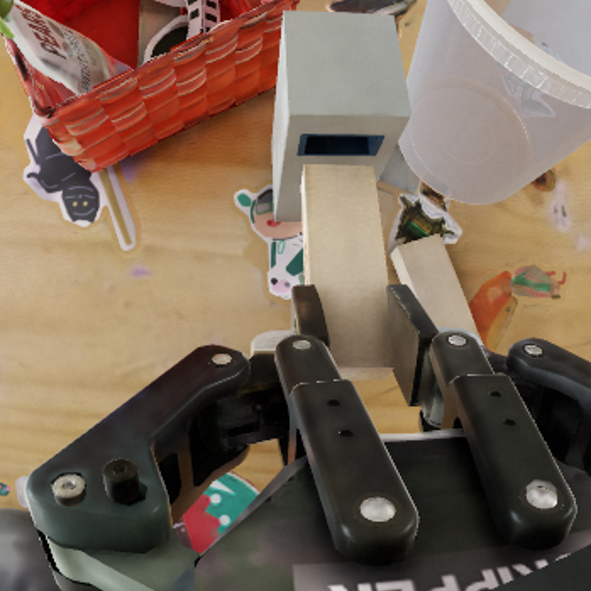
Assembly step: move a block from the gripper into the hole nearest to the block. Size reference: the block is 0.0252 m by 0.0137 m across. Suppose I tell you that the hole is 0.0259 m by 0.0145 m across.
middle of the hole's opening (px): [340, 145]
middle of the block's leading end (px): [336, 175]
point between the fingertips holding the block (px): [347, 313]
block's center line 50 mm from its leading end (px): [346, 301]
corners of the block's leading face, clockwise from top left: [303, 163], [373, 165], [367, 187], [300, 186]
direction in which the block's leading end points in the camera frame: [-0.01, -0.87, 0.50]
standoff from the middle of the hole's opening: 12.3 mm
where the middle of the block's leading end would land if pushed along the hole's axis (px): [334, 146]

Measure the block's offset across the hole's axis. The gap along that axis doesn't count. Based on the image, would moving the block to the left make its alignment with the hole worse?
Yes

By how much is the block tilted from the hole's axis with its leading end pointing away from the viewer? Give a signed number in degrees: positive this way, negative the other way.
13

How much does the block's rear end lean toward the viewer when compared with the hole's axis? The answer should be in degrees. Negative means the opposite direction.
13

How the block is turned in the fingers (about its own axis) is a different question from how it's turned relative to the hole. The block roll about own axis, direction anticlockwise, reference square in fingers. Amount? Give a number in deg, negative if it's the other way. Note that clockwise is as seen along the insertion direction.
0

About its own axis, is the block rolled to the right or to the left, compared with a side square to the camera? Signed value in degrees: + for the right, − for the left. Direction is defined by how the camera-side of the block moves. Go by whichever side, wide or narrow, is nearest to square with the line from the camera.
10

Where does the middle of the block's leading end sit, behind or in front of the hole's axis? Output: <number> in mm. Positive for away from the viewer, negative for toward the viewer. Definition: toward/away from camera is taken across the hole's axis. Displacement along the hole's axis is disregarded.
0.0
